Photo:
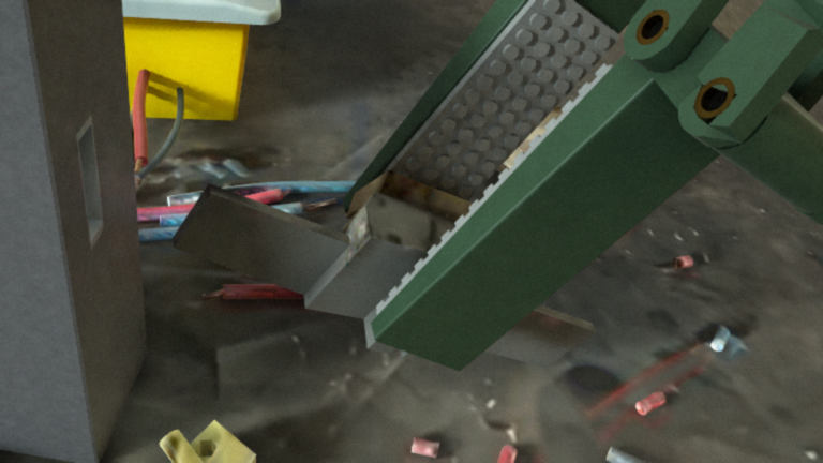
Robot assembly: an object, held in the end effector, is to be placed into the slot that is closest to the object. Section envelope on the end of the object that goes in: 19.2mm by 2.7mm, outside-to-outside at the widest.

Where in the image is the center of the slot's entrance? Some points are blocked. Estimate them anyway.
(91, 185)

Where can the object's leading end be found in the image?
(189, 216)

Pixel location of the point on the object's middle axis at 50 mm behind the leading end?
(403, 287)

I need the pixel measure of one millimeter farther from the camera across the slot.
2.1

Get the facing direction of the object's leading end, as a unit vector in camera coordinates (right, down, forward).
[-0.83, -0.31, -0.46]

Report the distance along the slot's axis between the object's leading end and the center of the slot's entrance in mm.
12.4 mm

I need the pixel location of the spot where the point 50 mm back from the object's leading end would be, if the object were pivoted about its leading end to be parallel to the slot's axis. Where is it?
(441, 262)

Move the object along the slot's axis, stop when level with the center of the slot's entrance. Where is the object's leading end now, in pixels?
(125, 204)

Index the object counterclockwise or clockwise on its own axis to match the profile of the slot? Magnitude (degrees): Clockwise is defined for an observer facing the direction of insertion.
Clockwise, 5 deg

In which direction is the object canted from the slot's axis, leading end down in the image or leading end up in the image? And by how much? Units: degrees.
Up, 8 deg

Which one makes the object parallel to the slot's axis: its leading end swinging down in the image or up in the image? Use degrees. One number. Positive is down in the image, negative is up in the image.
8

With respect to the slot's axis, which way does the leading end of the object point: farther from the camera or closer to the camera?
Closer

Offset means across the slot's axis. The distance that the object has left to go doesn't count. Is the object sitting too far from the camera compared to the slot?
Yes

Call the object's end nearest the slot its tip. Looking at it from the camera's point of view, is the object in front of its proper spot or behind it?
behind

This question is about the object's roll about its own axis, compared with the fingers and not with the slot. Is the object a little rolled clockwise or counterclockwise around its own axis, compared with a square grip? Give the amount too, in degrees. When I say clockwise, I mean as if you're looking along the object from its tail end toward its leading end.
Counterclockwise, 11 deg

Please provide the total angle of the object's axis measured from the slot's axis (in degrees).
27 deg
